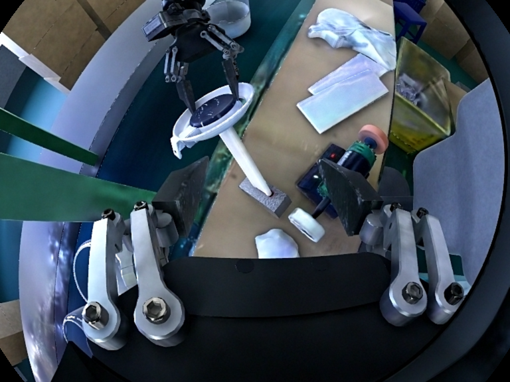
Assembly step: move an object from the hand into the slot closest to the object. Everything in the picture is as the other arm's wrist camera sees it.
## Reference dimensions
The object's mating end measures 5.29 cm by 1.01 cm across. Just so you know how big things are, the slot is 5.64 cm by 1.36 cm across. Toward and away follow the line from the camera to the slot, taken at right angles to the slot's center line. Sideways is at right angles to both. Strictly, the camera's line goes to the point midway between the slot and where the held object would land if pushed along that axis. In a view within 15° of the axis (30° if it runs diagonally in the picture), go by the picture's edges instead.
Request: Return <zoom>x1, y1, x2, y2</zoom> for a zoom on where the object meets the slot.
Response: <zoom>190, 140, 290, 240</zoom>
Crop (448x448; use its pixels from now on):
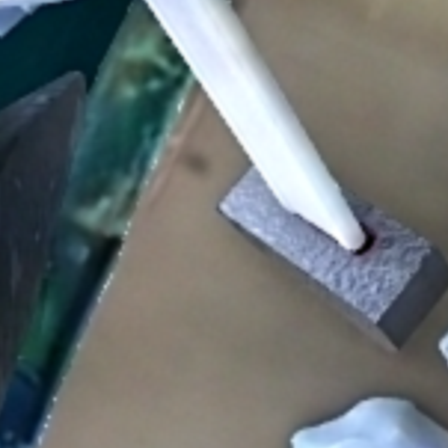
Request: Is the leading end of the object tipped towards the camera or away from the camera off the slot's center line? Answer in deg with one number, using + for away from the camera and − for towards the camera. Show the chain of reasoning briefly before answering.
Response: If it were straight, the object would be seen about 37° from end-on
It's seen about 43° from end-on
Its tail end leans 43 - 37 = 6° away from the camera, so its leading end points towards the camera
=> -6
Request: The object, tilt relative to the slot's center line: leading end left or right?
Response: Left
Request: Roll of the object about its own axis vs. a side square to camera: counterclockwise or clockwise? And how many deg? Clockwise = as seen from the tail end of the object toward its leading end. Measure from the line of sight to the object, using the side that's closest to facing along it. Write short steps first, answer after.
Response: Across its leading end, its midline runs from (315, 228) to (330, 212)
Square to the camera, that would run from (313, 226) to (332, 214)
So it's rolled about 19° counterclockwise
=> Counterclockwise, 19°
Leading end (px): (322, 220)
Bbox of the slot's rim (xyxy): [277, 180, 381, 258]
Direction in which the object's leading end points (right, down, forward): [0.38, 0.57, 0.73]
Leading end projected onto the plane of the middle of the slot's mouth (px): (325, 223)
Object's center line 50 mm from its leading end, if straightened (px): (276, 163)
